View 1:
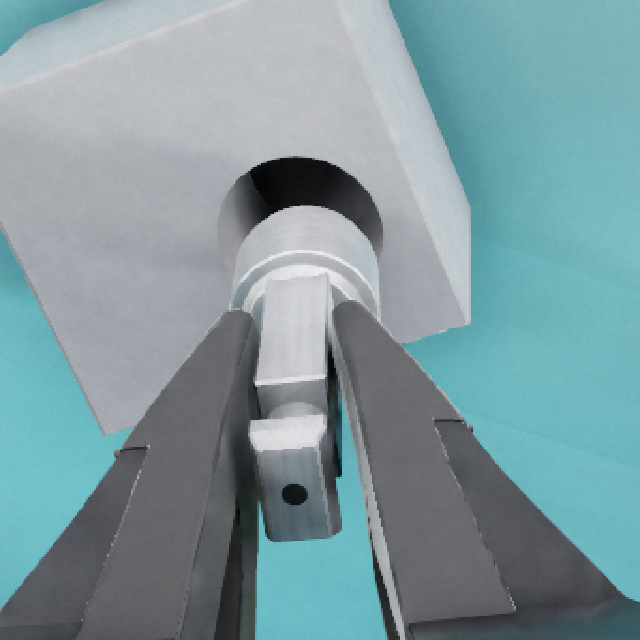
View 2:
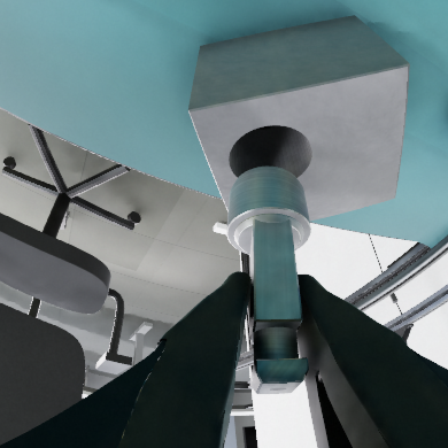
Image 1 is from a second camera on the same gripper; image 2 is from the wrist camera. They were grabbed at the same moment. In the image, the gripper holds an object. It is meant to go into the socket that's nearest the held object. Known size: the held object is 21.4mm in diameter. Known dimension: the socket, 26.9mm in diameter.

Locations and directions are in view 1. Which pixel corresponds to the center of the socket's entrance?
[299, 234]
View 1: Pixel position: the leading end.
[307, 263]
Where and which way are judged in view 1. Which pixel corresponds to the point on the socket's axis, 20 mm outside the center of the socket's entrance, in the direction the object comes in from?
[284, 290]
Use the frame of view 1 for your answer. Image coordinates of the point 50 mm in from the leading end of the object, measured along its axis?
[296, 462]
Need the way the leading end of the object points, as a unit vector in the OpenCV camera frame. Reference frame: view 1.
[0.04, -0.35, 0.94]
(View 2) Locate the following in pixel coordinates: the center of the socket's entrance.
[271, 159]
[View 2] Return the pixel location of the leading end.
[266, 190]
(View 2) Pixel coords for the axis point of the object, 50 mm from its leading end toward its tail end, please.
[276, 361]
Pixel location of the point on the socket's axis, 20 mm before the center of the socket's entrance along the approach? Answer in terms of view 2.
[279, 207]
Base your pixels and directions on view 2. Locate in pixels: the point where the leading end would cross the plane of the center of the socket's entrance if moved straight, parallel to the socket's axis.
[262, 161]
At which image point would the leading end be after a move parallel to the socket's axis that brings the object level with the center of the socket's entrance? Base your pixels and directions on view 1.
[316, 228]
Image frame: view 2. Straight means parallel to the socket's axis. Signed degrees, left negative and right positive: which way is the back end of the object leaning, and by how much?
-4°
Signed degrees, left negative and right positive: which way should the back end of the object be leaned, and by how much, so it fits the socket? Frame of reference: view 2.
+4°
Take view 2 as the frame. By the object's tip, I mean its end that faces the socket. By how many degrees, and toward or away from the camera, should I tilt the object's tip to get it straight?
4 degrees, toward the camera.
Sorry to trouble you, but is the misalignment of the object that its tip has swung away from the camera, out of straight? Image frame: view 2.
Yes
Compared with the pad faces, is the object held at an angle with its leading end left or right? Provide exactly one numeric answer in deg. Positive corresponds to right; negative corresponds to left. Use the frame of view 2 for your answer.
-1
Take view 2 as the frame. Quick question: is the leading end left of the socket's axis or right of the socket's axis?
Left
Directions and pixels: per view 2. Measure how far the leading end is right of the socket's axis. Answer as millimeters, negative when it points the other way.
-2.9
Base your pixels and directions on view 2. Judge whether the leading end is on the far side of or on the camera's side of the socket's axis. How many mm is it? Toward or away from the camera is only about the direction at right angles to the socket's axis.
Far side, 0.2 mm
